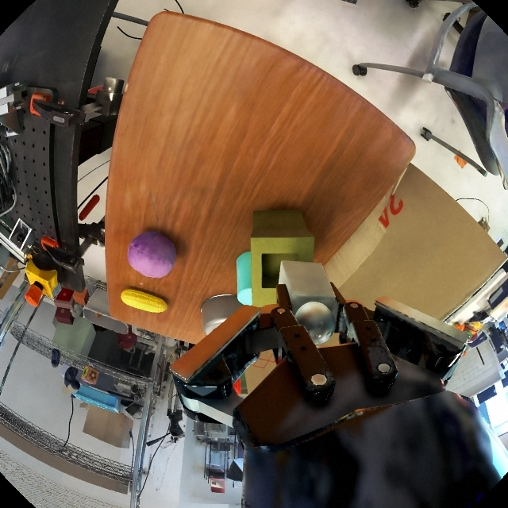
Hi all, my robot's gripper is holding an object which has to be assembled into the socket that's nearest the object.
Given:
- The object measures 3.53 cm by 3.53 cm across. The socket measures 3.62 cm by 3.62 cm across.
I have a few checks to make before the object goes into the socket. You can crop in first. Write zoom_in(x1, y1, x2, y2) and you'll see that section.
zoom_in(210, 230, 350, 370)
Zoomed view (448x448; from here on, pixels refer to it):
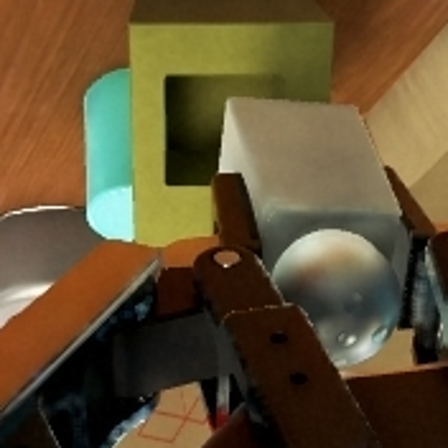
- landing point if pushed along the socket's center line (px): [272, 126]

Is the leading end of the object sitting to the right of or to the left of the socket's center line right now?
right

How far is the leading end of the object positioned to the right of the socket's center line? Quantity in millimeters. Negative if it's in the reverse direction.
14.7
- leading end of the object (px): [284, 161]
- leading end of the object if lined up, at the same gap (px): [229, 167]
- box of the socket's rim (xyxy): [163, 74, 285, 186]
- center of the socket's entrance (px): [223, 132]
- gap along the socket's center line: 27.2 mm

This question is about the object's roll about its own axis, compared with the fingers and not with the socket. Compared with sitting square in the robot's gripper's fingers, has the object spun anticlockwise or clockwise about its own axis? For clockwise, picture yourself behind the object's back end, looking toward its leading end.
clockwise
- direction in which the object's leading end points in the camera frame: [0.03, -0.29, 0.96]

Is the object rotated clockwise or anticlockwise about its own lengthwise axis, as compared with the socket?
clockwise

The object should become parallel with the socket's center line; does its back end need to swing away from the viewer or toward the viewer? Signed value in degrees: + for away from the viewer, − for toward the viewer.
-1
